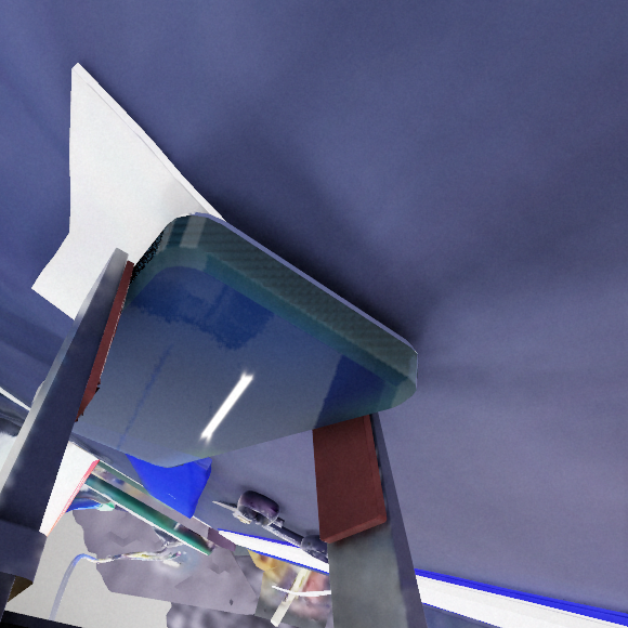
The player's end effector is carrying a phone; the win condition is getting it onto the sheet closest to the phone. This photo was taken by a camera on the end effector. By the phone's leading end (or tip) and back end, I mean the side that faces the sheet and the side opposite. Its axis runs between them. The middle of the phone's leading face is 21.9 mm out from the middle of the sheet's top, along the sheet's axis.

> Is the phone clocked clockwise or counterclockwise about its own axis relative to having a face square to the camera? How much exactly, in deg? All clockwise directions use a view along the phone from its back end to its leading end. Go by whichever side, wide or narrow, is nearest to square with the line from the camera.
20 degrees clockwise
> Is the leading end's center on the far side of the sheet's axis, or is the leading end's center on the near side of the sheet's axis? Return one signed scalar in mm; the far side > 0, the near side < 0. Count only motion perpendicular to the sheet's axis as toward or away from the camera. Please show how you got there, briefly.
Leading end at (177, 376), sheet at (148, 308)
Gap along the axis ≈ 21.9 mm
Pushed straight on, it lands at (205, 331)
Its miss has a component of 13.5 px to the near side
Scale that way ≈ 0.96 px/mm
Offset = 13.5 / 0.96 = 14.1 mm
Answer: -14.1
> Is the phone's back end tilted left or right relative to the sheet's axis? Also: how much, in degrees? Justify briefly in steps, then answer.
Leading end at (177, 376)
10 mm back along its center line: (169, 399)
If it were straight, that would be at (163, 398)
The difference has a component of 5.8 px right
At about 2.71 px/mm, that's 5.8 / 2.71 = 2.1 mm
Its back end leans asin(2.1 / 10) = 12° that way, so its leading end points left
Answer: 12 degrees right
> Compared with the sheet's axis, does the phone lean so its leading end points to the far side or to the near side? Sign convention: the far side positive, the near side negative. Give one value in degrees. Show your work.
Leading end at (177, 376)
10 mm back along its center line: (169, 399)
If it were straight, that would be at (163, 398)
The difference has a component of 1.1 px to the near side
At about 0.69 px/mm, that's 1.1 / 0.69 = 1.6 mm
Its back end leans asin(1.6 / 10) = 9° that way, so its leading end points to the far side
Answer: 9
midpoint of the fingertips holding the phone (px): (238, 352)
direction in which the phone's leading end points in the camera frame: [0.25, -0.87, 0.44]
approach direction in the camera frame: [0.49, -0.81, 0.33]
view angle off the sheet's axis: 68 degrees
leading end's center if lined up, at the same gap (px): (118, 350)
